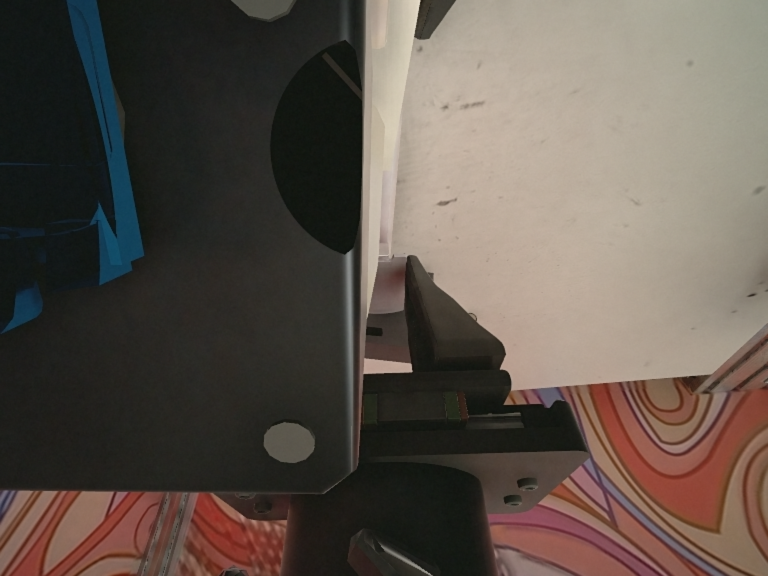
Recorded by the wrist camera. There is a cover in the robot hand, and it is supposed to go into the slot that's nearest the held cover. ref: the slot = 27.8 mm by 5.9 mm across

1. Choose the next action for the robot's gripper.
Swing the cover's tail end 4 degrees right and 7 degrees farther from the camera, pivoting on its leading end. Roll it 8 degrees clockwise, as seen from its tail end. Shift the cover 13.0 mm left and 9.5 mm closer to the camera. Then push it straight in.
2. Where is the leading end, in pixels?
(382, 311)
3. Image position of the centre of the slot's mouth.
(359, 330)
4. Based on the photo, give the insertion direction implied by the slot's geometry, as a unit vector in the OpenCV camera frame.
[-0.06, 0.57, 0.82]
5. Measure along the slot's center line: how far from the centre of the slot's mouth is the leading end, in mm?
7.2 mm
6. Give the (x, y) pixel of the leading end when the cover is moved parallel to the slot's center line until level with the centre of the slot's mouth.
(381, 317)
